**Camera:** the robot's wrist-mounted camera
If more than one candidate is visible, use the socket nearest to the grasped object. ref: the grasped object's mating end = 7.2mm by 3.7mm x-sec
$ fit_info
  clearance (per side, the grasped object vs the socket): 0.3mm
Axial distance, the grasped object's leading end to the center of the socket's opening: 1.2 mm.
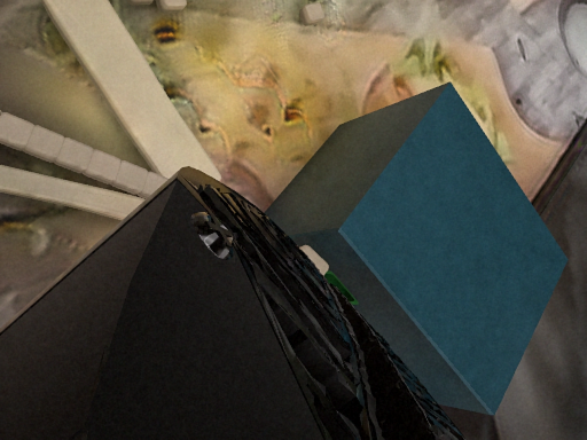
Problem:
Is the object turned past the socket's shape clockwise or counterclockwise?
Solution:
counterclockwise

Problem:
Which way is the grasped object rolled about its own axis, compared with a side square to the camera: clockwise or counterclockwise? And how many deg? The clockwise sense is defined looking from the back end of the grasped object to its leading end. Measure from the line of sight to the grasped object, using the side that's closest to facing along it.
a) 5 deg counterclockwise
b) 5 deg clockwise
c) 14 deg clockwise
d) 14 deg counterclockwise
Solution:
c

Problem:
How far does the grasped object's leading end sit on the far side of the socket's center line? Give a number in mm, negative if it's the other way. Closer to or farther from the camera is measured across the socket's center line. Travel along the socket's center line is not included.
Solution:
-8.2

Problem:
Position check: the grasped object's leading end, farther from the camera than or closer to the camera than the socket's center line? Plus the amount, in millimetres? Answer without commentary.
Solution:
closer, 8.2 mm

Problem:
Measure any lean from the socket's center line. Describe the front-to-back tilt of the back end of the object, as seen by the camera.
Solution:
Leaning away from the camera

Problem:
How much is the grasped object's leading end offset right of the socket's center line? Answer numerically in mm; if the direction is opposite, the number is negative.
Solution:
-7.0
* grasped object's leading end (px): [315, 255]
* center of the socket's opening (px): [337, 287]
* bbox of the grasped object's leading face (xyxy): [299, 242, 332, 268]
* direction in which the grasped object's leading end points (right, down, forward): [0.59, -0.70, 0.41]
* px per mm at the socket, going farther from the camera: 2.1
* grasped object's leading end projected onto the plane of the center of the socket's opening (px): [319, 251]
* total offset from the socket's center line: 10.8 mm
